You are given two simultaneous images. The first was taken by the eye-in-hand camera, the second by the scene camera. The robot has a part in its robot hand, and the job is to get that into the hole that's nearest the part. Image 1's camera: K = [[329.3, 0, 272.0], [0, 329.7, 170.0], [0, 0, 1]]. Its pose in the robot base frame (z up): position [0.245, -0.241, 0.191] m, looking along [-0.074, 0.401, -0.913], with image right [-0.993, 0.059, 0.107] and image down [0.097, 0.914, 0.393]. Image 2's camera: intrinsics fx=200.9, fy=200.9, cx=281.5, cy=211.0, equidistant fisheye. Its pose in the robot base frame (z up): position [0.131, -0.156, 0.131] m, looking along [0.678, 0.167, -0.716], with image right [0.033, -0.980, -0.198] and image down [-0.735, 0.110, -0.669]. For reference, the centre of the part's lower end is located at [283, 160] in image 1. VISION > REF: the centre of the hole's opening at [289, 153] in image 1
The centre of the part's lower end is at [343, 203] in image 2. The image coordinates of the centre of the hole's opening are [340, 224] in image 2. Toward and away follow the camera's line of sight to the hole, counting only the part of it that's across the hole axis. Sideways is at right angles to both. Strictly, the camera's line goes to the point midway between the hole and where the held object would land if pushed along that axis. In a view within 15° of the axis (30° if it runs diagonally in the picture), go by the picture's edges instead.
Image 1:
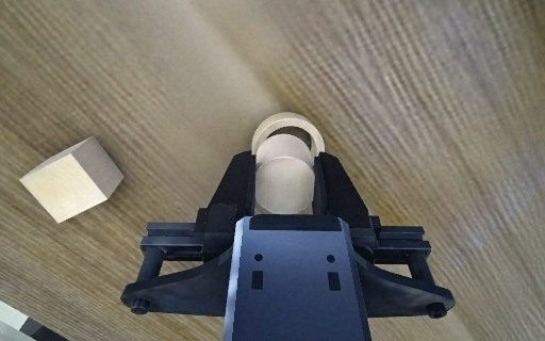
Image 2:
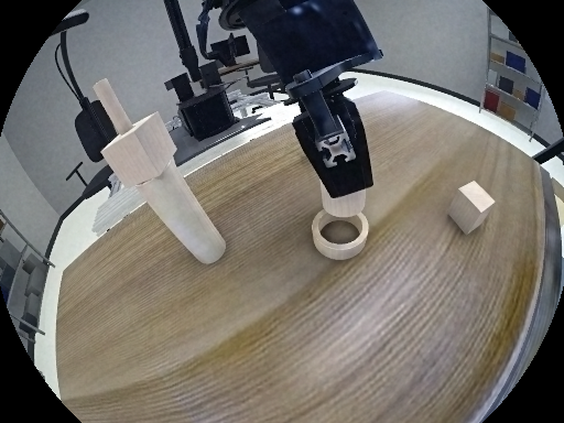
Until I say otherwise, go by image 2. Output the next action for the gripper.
Swing the part's tail end 7° toward the viewer, pivoting on its leading end. Move the part 1.9 mm to the left and 6.1 mm toward the viewer. Then push it straight in.
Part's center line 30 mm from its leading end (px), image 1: [284, 186]
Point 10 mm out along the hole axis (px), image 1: [292, 160]
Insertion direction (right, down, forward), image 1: [-0.11, -0.39, 0.91]
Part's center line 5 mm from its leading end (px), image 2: [343, 197]
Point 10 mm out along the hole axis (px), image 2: [340, 215]
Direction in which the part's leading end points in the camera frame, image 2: [0.20, 0.75, 0.63]
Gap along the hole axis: 16.5 mm
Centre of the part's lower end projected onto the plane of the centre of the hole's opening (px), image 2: [343, 218]
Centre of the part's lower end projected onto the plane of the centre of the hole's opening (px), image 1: [279, 149]
